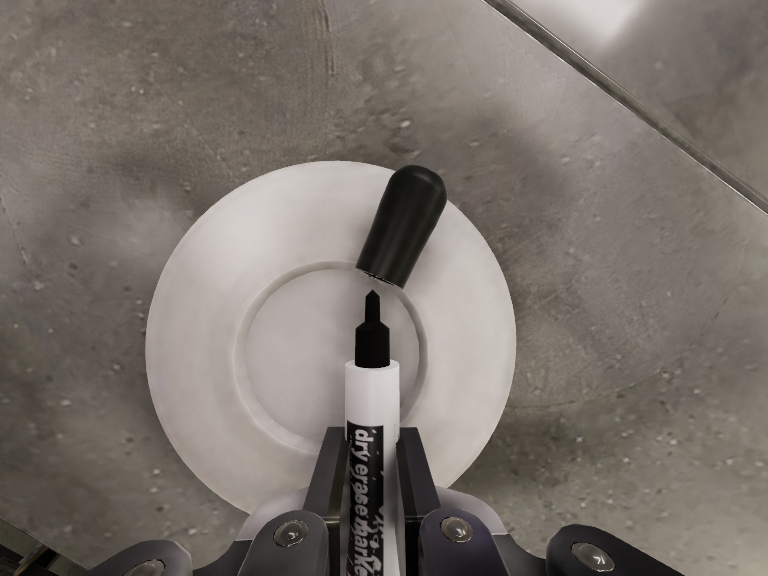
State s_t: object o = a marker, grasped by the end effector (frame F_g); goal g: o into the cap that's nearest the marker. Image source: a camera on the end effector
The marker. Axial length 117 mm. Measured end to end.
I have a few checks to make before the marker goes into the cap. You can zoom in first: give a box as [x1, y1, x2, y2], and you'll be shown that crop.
[260, 230, 450, 420]
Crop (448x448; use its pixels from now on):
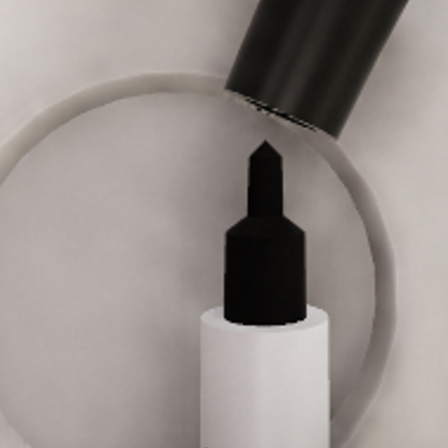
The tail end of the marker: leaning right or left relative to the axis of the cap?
Right
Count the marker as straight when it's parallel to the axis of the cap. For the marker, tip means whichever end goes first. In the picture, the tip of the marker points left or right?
left
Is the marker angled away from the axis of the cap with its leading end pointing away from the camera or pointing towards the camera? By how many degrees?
Towards, 1°
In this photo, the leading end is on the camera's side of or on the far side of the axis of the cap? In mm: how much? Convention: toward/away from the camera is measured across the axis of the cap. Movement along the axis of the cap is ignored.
Unclear from this view: probably between 30 mm to the camera's side and 4 mm to the camera's side. A closer look or another angle would help.
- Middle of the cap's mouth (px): [280, 114]
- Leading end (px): [265, 139]
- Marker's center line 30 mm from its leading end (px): [264, 391]
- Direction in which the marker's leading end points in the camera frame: [0.00, -1.00, 0.00]
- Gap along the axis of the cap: 4 mm
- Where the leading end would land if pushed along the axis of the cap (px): [278, 110]
